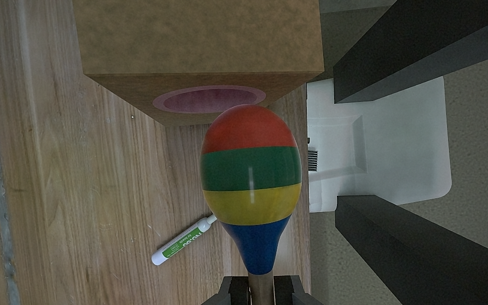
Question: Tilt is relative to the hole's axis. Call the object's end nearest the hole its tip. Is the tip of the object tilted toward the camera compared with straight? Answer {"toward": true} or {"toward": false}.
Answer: {"toward": false}
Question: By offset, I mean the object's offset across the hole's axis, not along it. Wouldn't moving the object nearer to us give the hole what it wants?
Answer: No
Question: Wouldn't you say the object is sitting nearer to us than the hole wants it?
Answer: Yes
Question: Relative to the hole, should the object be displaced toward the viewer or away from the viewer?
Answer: Away from the viewer
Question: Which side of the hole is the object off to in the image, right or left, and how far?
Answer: Right, 19.6 mm
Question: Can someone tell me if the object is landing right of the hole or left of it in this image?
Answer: It's landing right of it.
